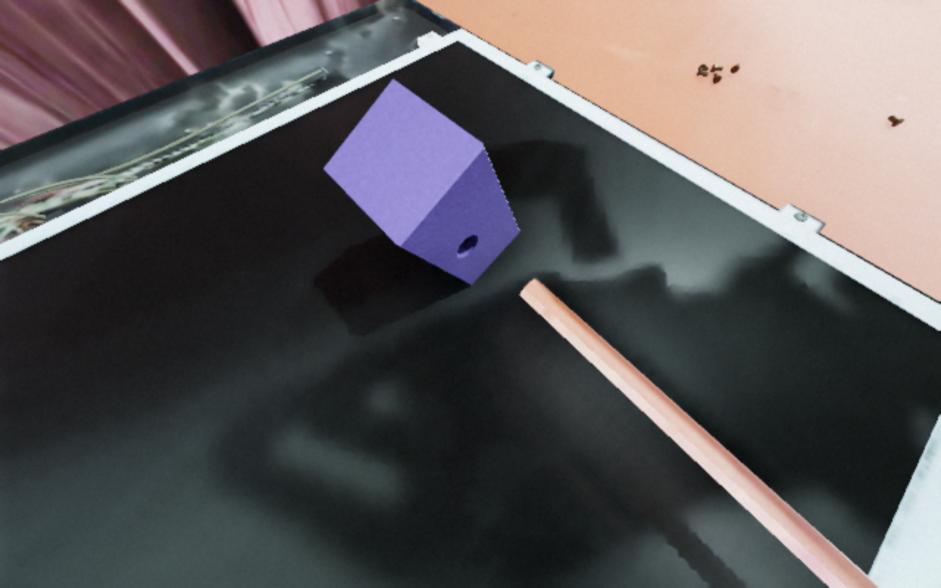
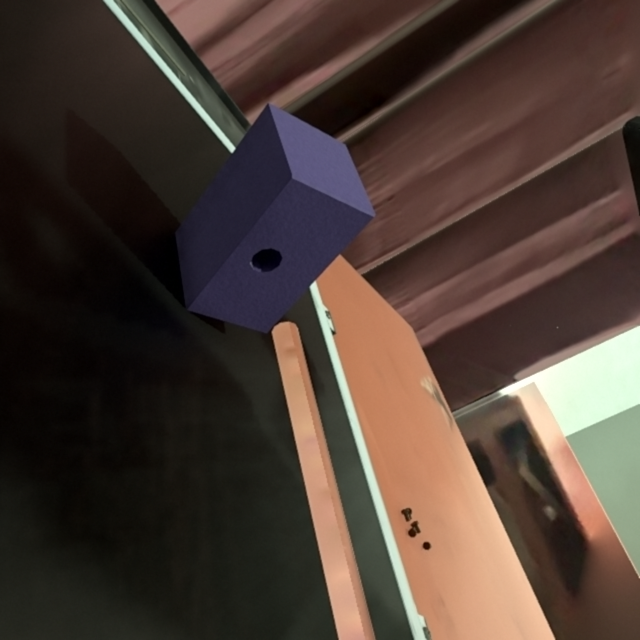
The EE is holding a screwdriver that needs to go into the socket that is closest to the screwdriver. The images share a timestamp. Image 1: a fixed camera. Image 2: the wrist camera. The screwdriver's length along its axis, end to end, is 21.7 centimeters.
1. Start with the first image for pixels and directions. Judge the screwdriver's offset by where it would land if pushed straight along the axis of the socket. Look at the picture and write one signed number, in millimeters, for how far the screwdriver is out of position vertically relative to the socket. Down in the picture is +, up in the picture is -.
-3 mm
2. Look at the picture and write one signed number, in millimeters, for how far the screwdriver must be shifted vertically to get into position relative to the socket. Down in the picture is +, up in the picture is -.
+3 mm
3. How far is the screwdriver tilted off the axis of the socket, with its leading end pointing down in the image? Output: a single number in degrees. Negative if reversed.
-1.0
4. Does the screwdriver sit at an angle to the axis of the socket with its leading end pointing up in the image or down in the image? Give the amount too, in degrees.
Up, 1.0°
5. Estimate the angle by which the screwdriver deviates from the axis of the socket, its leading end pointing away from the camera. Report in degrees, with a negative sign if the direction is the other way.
1.1
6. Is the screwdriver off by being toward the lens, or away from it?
Away from the lens, 3 mm.
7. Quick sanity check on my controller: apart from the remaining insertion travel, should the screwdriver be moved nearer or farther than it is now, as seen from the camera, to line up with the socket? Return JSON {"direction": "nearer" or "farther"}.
{"direction": "nearer"}
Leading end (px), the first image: (527, 286)
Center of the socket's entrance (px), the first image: (467, 246)
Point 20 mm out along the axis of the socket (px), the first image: (520, 295)
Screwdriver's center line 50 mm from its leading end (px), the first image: (706, 451)
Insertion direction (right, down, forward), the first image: [-0.67, -0.67, 0.32]
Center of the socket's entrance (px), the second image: (266, 260)
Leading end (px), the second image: (284, 329)
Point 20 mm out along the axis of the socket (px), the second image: (282, 321)
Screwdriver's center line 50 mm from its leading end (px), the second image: (337, 531)
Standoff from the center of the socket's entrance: 19 mm
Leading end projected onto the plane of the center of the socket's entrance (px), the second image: (269, 271)
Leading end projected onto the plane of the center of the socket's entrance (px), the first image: (477, 242)
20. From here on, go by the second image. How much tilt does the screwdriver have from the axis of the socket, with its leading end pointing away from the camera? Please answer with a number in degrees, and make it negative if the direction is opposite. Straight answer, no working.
1.5
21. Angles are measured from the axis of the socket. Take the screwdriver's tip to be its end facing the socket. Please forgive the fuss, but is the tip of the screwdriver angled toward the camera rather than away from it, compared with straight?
No
